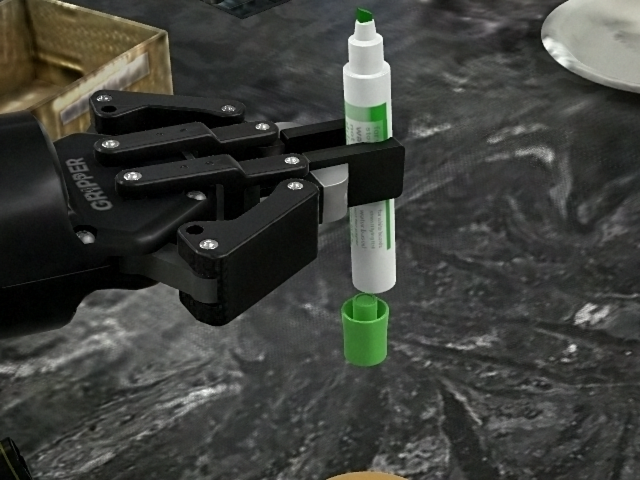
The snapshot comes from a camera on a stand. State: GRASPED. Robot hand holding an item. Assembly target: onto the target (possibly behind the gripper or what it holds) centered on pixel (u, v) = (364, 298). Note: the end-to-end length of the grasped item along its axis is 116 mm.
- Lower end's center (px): [374, 282]
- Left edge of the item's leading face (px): [352, 282]
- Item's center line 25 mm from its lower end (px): [372, 227]
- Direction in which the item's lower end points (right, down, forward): [0.05, 0.84, 0.54]
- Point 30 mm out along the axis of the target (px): [363, 234]
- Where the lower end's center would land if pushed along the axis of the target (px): [374, 295]
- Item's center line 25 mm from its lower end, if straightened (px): [373, 228]
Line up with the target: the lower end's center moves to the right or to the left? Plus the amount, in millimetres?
4 mm left
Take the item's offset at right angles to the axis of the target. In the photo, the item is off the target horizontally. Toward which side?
The right side
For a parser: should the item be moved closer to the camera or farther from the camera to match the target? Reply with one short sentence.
It should be moved closer to the camera.
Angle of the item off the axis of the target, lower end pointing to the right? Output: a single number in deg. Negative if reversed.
1
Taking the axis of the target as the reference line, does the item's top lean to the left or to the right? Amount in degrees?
1° left
